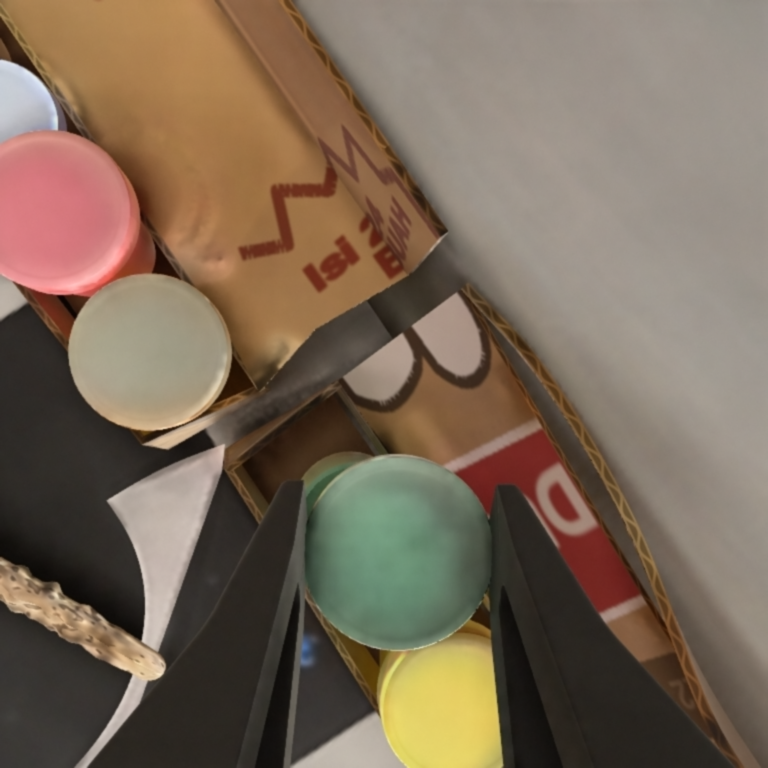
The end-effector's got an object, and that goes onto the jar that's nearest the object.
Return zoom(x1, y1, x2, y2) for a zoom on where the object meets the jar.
zoom(280, 390, 560, 670)
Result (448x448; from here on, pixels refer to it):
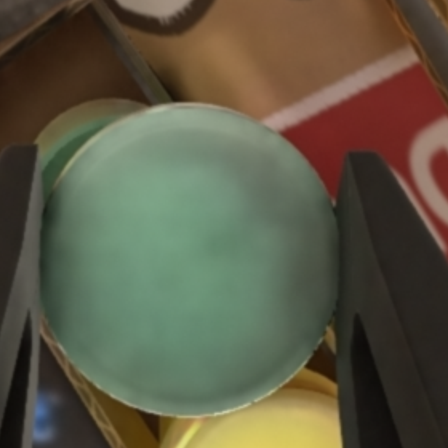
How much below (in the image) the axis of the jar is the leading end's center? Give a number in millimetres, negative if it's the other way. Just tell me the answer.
-0.7
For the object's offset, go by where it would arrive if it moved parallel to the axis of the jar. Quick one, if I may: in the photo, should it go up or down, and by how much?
Down, 0.7 mm
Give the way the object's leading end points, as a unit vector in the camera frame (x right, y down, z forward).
[-0.03, 0.05, 1.00]
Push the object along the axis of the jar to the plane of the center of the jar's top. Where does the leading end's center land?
[161, 210]
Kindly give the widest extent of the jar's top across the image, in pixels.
205 px
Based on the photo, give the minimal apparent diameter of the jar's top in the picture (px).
199 px
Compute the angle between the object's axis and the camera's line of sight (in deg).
9 deg
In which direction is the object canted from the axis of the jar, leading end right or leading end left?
Right
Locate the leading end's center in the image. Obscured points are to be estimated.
[186, 248]
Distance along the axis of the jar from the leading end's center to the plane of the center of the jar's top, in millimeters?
Can't tell exactly from nearly end-on: roughly 11 to 28 mm. A look from the side would settle it.
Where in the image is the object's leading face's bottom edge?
[186, 395]
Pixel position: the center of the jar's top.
[123, 216]
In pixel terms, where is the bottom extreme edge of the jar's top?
[123, 318]
